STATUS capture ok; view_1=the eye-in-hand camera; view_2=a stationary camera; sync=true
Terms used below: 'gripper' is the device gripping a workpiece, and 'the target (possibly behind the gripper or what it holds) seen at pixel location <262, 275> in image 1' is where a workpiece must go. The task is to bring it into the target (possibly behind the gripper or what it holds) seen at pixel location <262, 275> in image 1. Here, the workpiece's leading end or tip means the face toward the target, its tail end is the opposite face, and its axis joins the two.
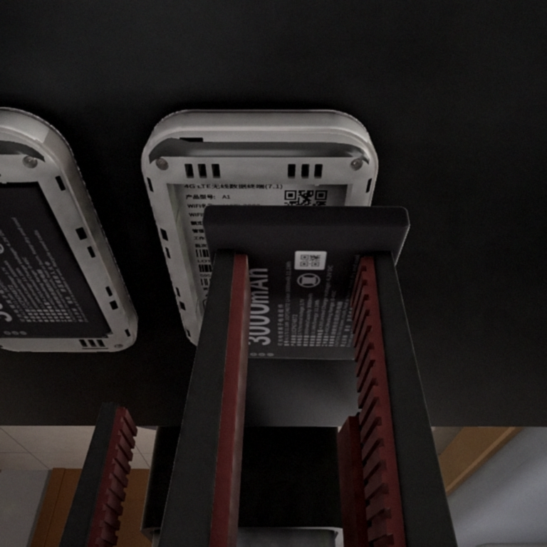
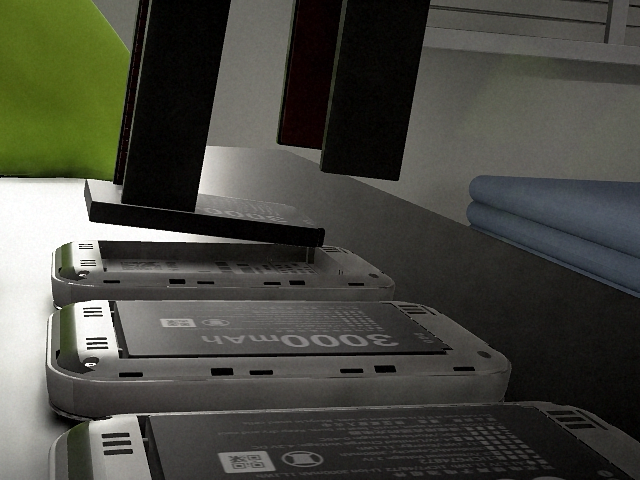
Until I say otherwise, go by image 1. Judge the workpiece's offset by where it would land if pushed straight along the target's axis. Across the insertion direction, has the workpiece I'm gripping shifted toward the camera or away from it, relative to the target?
It has shifted toward the camera.

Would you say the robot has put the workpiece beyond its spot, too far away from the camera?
No

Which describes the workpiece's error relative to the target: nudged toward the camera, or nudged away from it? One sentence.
It's nudged toward the camera.

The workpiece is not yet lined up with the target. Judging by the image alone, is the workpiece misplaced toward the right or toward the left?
Toward the right

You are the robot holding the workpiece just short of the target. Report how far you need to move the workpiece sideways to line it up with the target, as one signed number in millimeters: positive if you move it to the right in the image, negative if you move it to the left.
-12 mm

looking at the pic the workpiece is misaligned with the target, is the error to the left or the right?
to the right

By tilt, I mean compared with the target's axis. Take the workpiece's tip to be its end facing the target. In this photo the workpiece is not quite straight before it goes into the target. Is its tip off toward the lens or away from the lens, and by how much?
Toward the lens, 5°

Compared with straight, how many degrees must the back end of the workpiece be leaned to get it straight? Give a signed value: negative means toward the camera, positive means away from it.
-5°

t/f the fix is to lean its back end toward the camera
true
